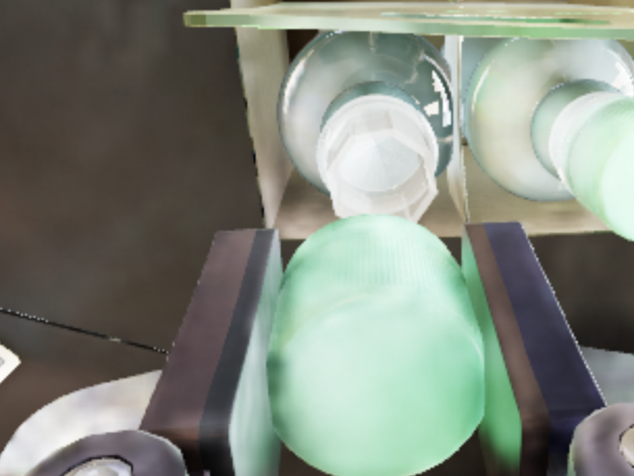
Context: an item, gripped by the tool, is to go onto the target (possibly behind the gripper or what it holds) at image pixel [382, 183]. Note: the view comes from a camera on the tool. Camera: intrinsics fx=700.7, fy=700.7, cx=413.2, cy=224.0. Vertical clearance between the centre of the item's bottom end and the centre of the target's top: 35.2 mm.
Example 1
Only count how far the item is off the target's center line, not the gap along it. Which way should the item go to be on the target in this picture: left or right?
right
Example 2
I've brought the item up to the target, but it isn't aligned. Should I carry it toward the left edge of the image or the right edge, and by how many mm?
The right edge, 3.6 mm
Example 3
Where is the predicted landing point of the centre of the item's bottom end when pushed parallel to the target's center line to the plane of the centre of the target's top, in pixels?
(366, 217)
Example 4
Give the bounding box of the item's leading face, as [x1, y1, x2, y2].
[281, 213, 462, 374]
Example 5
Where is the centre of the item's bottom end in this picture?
(372, 297)
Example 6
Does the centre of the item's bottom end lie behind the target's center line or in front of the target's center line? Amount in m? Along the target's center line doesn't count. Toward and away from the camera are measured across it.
0.0061 m behind
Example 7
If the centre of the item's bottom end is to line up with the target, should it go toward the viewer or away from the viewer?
toward
